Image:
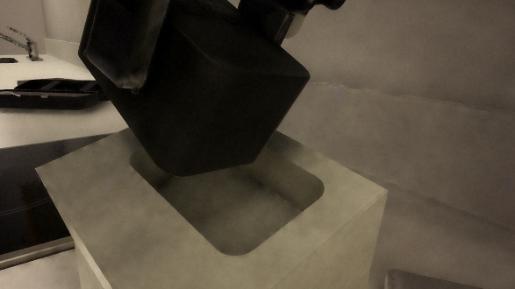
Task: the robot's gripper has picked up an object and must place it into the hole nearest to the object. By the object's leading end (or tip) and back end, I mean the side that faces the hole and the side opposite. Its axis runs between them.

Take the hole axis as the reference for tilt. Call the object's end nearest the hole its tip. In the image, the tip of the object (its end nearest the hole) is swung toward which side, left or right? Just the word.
left

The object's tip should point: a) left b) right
b

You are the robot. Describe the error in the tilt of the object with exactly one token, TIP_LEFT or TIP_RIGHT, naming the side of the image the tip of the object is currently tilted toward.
TIP_LEFT

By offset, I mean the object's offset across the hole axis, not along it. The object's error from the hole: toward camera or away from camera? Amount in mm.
Away from camera, 18 mm.

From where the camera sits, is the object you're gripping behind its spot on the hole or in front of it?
Behind

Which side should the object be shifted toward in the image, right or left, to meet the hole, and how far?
Right, 15 mm

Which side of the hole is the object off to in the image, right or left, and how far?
Left, 15 mm

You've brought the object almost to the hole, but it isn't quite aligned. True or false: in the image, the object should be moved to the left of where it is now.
False
